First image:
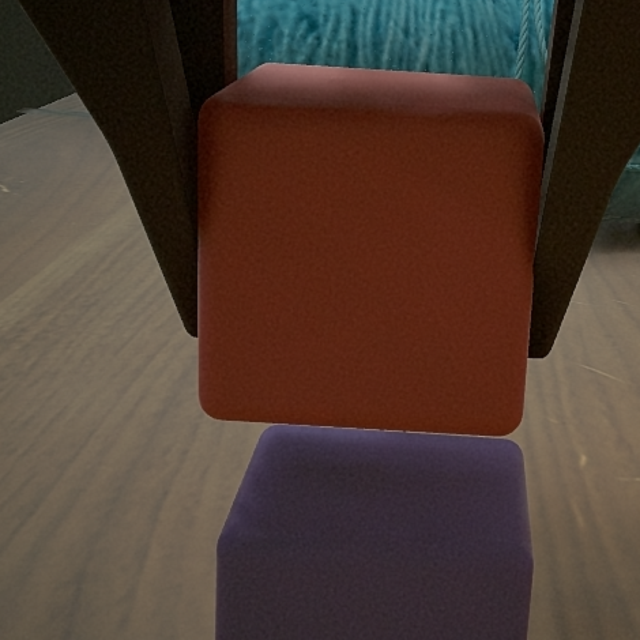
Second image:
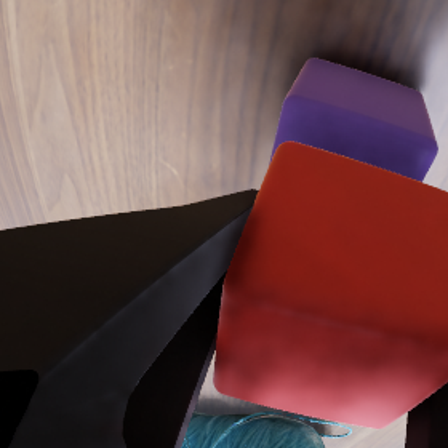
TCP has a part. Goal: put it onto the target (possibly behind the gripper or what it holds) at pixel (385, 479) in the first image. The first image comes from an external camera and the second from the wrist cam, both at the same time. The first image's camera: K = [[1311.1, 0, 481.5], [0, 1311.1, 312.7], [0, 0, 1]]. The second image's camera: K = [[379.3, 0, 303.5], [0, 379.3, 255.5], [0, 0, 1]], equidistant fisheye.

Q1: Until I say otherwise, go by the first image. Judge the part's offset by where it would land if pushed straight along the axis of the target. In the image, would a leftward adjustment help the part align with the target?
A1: No
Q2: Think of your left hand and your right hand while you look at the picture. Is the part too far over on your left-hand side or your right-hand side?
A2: It's too far over on the left-hand side.
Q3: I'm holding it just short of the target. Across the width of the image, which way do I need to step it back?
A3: To the right.
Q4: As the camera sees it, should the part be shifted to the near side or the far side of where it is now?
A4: the near side
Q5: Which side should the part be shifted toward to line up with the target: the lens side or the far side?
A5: the lens side
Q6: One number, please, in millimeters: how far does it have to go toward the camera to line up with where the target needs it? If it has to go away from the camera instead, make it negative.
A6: +2 mm
